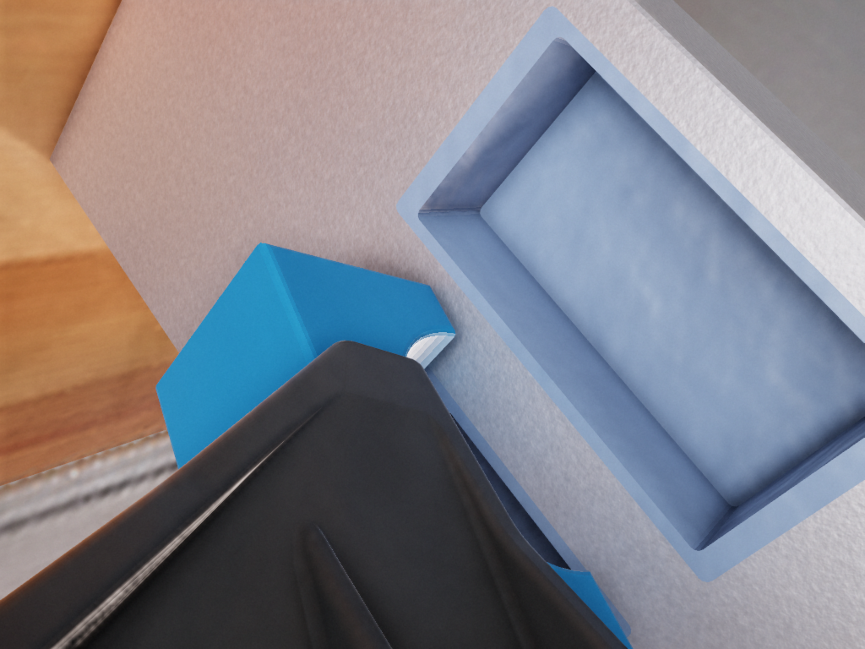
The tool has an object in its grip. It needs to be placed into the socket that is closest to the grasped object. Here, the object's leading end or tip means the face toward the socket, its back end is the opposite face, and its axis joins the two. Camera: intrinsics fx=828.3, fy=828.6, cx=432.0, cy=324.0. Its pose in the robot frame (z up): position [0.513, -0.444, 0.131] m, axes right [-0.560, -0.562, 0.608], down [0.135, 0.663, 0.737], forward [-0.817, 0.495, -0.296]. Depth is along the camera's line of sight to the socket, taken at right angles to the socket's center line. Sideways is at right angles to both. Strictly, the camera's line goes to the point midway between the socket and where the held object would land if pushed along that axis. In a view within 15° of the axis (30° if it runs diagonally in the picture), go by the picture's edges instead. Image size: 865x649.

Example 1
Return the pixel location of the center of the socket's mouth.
[410, 501]
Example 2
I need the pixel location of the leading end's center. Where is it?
[450, 506]
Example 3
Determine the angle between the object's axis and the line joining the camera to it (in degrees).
43
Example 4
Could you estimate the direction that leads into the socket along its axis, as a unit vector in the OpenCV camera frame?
[0.56, -0.13, 0.82]
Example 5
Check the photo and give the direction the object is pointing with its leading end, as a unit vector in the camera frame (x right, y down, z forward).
[0.69, 0.14, 0.71]
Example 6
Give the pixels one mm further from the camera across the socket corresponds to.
4.7
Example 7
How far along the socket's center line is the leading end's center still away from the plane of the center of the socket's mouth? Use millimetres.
10.7 mm
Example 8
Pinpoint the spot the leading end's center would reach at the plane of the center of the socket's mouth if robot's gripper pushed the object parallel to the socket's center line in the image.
[488, 483]
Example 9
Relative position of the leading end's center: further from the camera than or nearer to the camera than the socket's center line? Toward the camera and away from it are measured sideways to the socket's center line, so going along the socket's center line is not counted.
Nearer
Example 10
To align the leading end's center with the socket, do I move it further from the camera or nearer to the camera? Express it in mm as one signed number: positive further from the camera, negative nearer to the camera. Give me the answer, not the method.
15.3
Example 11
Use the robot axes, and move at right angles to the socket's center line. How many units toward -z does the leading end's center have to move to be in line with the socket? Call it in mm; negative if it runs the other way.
6.6
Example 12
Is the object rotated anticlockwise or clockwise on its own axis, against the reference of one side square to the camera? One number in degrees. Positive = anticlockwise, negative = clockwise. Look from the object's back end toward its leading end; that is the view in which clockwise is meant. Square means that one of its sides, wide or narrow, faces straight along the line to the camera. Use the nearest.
32
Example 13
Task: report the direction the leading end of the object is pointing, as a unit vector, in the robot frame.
[-0.95, 0.06, 0.32]
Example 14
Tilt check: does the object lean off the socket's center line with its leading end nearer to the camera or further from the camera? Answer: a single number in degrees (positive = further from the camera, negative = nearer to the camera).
-1
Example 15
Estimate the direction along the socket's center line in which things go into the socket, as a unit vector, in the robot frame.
[-1.00, 0.00, 0.00]
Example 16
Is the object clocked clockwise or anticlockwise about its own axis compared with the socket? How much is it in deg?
1 degree anticlockwise
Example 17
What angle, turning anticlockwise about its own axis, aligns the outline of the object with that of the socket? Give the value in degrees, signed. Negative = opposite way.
-1
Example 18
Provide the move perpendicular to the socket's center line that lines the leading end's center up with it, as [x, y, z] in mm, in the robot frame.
[0.0, 14.2, -6.6]
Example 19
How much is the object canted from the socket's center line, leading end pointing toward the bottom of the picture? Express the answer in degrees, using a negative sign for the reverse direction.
19
